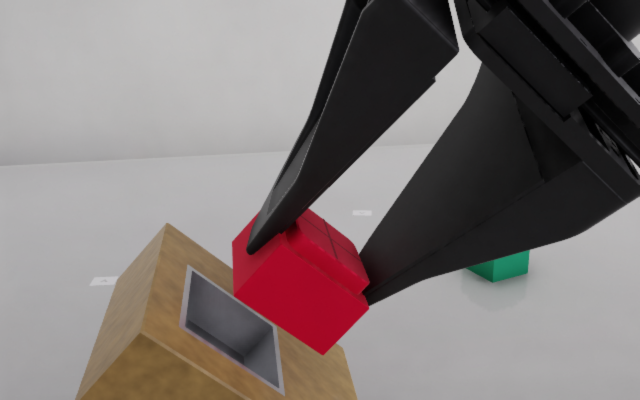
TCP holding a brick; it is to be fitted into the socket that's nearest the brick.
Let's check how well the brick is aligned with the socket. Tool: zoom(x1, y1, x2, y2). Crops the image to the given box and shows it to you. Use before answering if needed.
zoom(150, 150, 390, 390)
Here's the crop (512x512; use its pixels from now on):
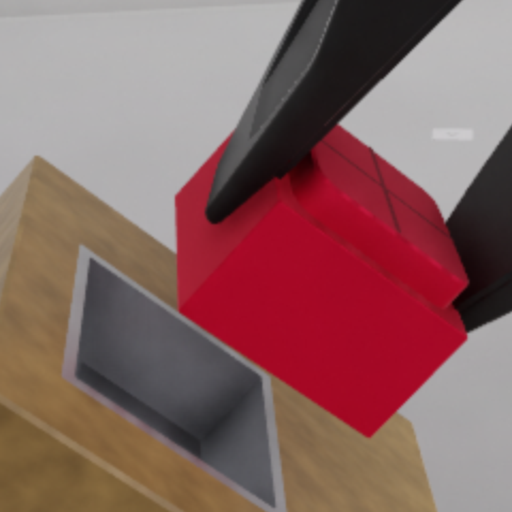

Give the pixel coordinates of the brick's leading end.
(267, 312)

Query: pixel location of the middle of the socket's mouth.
(178, 376)

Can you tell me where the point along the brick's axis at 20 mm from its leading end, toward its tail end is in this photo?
(364, 208)

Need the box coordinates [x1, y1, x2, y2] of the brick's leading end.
[173, 195, 369, 440]

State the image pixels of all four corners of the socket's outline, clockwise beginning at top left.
(89, 256), (261, 376), (276, 509), (74, 376)

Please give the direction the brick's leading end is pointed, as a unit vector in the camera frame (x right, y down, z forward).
[-0.66, 0.72, 0.21]

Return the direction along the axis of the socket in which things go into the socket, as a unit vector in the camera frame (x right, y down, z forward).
[-0.67, 0.72, 0.18]

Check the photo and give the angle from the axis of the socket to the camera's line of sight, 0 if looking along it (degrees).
66.3°

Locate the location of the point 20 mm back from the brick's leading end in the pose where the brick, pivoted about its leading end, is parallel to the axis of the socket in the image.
(364, 207)

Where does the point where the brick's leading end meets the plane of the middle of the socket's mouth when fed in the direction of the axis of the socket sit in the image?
(195, 388)

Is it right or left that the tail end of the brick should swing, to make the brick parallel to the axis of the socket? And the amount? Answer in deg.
0.0°

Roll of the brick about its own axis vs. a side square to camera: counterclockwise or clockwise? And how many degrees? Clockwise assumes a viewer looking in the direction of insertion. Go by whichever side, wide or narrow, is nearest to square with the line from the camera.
counterclockwise, 24.2°

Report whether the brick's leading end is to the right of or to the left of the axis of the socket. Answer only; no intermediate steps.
right

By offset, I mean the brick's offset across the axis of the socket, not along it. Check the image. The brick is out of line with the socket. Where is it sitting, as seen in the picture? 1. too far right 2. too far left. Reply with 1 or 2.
1

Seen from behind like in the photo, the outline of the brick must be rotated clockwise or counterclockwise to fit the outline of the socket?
clockwise

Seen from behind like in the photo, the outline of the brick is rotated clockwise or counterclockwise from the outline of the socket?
counterclockwise

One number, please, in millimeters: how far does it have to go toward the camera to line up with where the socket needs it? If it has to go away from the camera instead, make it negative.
+1.3 mm
